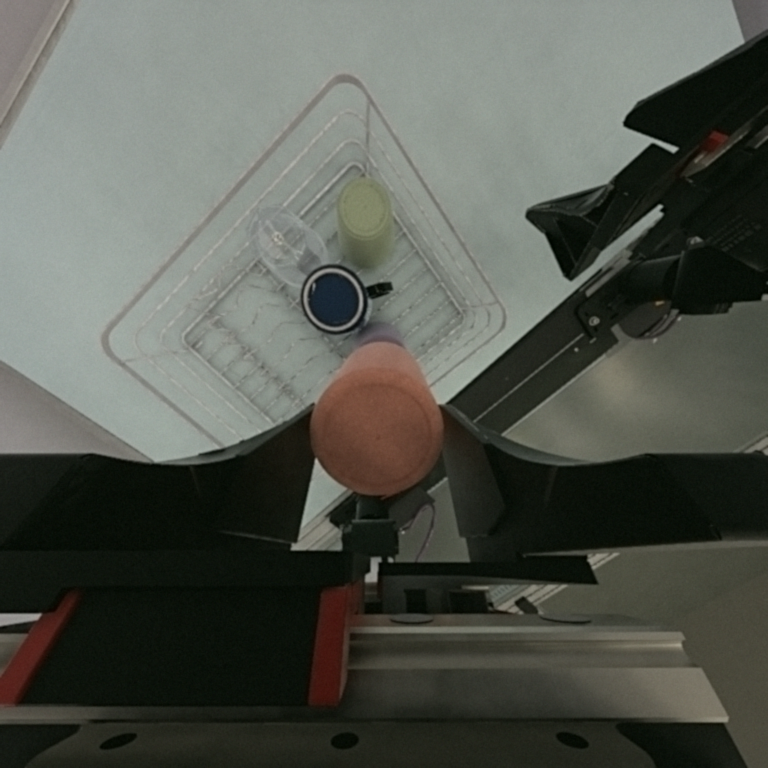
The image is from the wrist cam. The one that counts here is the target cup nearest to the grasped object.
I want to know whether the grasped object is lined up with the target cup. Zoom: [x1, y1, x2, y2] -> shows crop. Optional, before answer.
[250, 310, 450, 510]
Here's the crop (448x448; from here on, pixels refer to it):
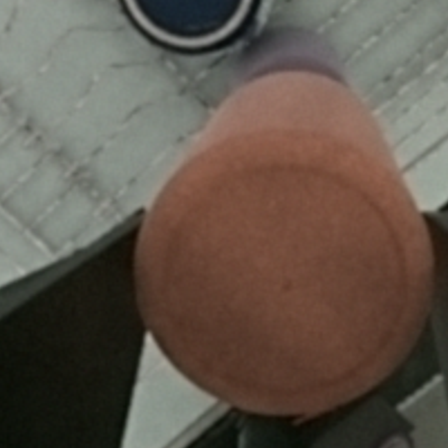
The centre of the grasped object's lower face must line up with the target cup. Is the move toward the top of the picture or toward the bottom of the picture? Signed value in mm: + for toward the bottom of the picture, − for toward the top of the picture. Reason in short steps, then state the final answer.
Leading end at (294, 167), target cup at (296, 119)
Gap along the axis ≈ 23.9 mm
Pushed straight on, it lands at (292, 154)
Its miss has a component of 34.1 px toward the bottom of the picture
Scale that way ≈ 1.94 px/mm
Offset = 34.1 / 1.94 = 17.6 mm
Answer: -17.6
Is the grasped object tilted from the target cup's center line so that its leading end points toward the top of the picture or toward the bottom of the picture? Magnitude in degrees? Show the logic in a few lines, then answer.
Leading end at (294, 167)
50 mm back along its center line: (291, 193)
If it were straight, that would be at (298, 205)
The difference has a component of 11.6 px toward the top of the picture
At about 2.57 px/mm, that's 11.6 / 2.57 = 4.5 mm
Its back end leans asin(4.5 / 50) = 5° that way, so its leading end points toward the bottom of the picture
Answer: Down, 5°
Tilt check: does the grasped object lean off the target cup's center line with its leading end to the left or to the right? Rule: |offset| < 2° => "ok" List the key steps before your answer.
Leading end at (294, 167)
50 mm back along its center line: (291, 193)
If it were straight, that would be at (298, 205)
The difference has a component of 7.2 px to the left
At about 2.72 px/mm, that's 7.2 / 2.72 = 2.6 mm
Its back end leans asin(2.6 / 50) = 3° that way, so its leading end points to the right
Answer: Right
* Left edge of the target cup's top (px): (236, 120)
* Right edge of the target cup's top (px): (355, 119)
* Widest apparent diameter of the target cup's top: 118 px
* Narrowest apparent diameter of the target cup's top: 116 px
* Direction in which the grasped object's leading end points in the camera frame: [0.01, -0.19, 0.98]
